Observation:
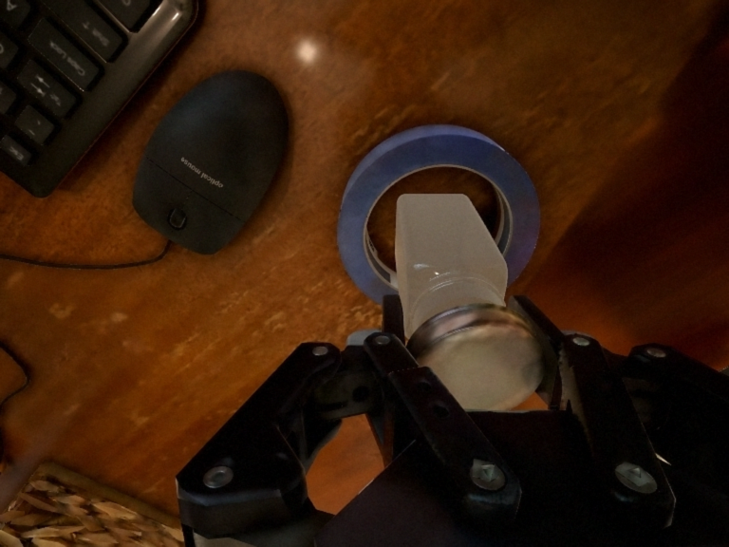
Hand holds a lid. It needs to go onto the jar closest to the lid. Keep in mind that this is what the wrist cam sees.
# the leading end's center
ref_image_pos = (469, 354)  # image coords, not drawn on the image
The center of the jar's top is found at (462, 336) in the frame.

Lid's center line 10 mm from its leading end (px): (476, 376)
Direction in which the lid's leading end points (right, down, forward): [-0.01, -0.56, 0.83]
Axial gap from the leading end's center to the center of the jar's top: 15.6 mm
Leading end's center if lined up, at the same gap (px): (471, 365)
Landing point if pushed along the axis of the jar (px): (460, 326)

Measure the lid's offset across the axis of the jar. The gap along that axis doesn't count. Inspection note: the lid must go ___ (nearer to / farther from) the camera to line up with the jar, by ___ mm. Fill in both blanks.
Farther from, 5.4 mm

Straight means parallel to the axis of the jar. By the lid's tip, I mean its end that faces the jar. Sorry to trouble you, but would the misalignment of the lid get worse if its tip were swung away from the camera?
No

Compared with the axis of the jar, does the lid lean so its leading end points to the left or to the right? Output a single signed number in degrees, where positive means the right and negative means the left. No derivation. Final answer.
-1

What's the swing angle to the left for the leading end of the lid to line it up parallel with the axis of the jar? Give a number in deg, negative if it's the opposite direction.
-1
